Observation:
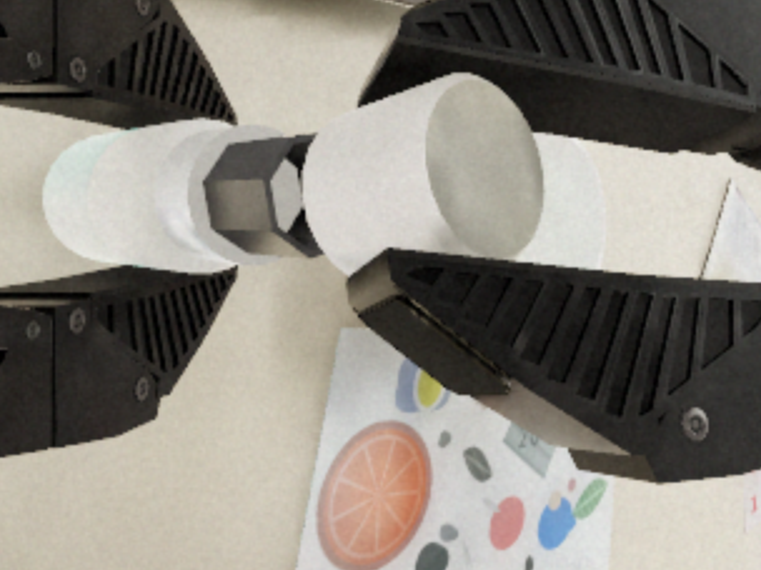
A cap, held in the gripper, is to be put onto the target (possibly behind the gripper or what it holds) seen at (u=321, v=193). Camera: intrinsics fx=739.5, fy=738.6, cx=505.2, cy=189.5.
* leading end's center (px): (376, 196)
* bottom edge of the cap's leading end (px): (387, 285)
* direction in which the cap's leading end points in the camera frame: [-0.77, 0.17, 0.61]
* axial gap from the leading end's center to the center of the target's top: 20 mm

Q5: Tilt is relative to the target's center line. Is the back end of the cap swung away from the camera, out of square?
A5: Yes

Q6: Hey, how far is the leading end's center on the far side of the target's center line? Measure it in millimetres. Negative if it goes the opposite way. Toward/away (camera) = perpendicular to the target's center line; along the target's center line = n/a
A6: -3

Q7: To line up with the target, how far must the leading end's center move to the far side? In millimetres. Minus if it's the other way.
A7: 3

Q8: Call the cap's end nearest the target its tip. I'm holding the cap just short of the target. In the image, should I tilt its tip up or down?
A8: Up

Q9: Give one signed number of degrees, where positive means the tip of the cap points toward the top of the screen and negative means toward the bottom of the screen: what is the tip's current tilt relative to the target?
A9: -9
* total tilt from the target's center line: 10°
